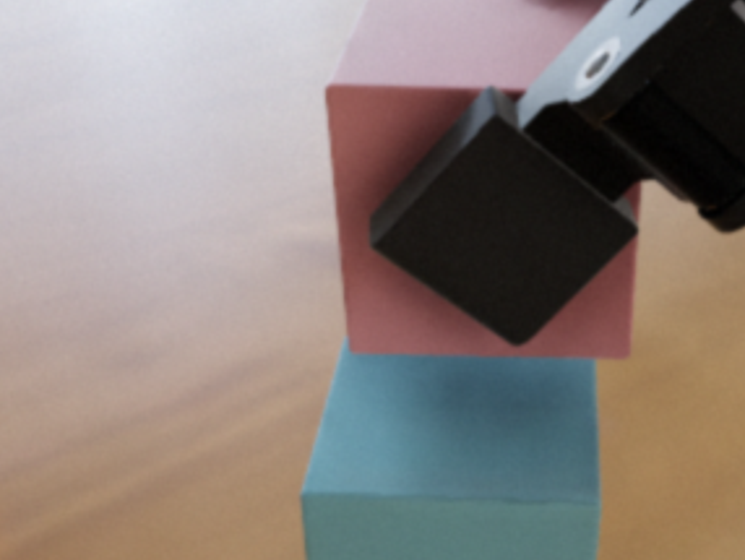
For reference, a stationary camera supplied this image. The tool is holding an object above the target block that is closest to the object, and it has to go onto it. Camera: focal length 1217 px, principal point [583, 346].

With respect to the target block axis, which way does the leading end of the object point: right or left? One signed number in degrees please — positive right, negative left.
2
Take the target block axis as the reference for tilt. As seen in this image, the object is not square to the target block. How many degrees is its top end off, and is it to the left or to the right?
2 degrees, to the left
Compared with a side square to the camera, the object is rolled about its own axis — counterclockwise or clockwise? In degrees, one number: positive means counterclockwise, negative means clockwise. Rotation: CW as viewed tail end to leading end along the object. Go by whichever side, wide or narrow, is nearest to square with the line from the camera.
-3
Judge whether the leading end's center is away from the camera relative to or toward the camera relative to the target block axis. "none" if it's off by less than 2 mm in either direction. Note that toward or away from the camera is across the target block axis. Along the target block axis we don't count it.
Away
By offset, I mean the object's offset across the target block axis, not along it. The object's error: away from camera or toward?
Away from the camera.
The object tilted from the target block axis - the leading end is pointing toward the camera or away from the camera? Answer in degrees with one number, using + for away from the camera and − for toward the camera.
0
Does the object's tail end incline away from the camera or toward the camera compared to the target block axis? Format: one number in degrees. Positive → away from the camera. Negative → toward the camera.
0
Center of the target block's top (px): [461, 410]
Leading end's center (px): [497, 286]
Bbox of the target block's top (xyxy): [296, 330, 603, 506]
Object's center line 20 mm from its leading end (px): [495, 125]
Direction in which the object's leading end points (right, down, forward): [-0.03, 0.83, 0.55]
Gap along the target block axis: 8 mm
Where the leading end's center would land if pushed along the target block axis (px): [496, 340]
